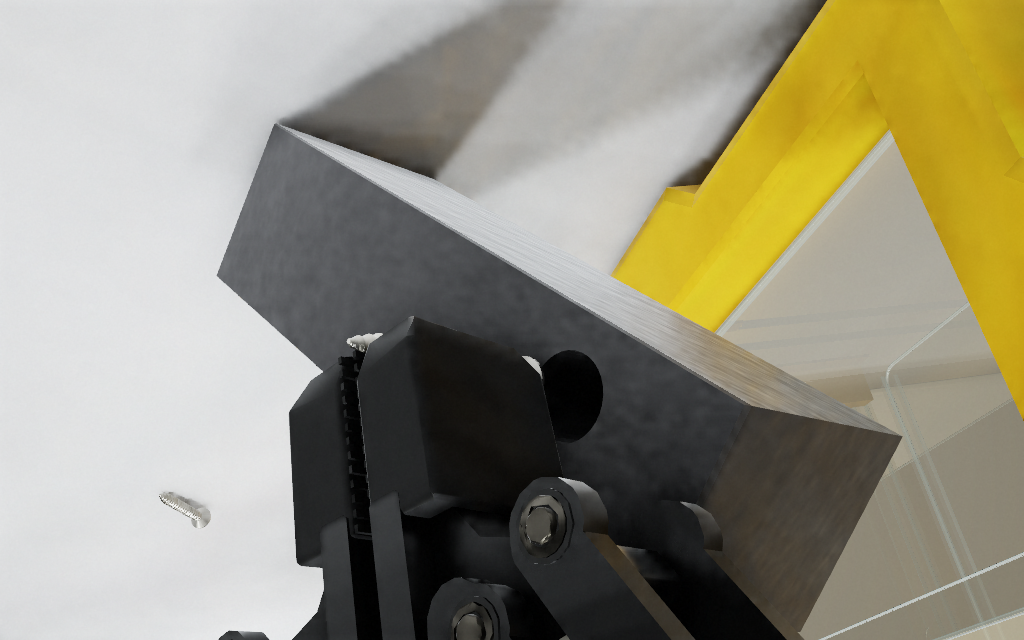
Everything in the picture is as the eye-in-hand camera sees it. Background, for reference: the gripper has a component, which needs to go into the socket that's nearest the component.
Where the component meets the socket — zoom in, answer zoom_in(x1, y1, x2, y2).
zoom_in(300, 210, 730, 640)
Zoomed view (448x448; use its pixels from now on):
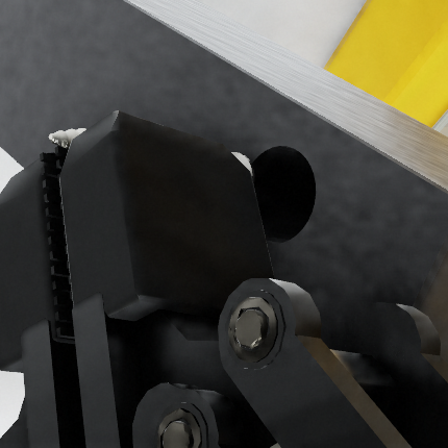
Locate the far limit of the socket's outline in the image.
x=241, y=188
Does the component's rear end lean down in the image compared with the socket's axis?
No
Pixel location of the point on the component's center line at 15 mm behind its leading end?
x=132, y=157
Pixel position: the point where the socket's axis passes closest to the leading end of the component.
x=275, y=194
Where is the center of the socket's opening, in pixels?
x=277, y=194
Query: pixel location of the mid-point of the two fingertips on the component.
x=107, y=108
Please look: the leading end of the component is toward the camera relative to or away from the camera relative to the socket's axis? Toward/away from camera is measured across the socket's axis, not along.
Away
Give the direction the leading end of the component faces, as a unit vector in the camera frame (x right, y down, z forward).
[0.67, 0.21, 0.71]
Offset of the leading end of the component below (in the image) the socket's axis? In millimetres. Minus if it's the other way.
0
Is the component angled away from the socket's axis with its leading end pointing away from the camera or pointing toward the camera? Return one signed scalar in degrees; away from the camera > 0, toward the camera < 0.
0
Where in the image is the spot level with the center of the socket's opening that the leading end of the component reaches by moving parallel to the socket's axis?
x=234, y=183
